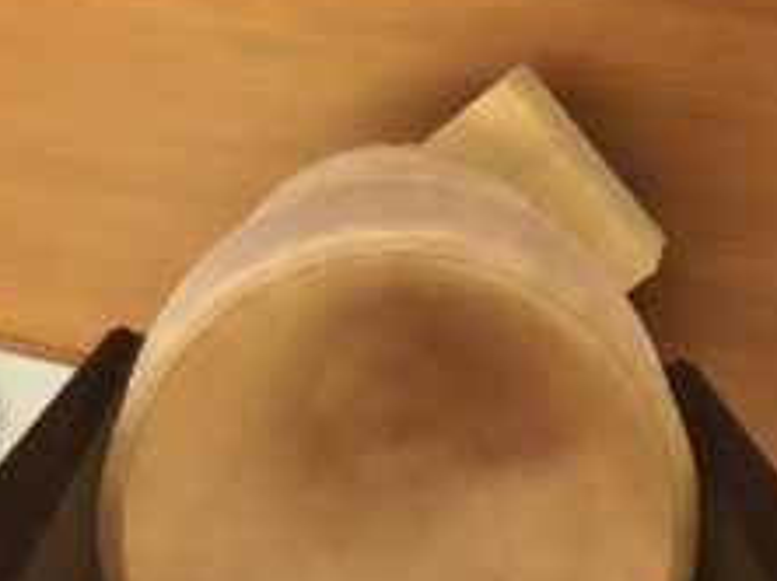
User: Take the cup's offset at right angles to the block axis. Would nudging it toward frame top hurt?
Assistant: No

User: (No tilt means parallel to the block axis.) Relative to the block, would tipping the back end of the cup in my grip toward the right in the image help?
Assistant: No

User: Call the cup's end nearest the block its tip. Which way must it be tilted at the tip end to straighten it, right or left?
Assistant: right

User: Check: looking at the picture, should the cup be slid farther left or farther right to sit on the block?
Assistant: Farther right
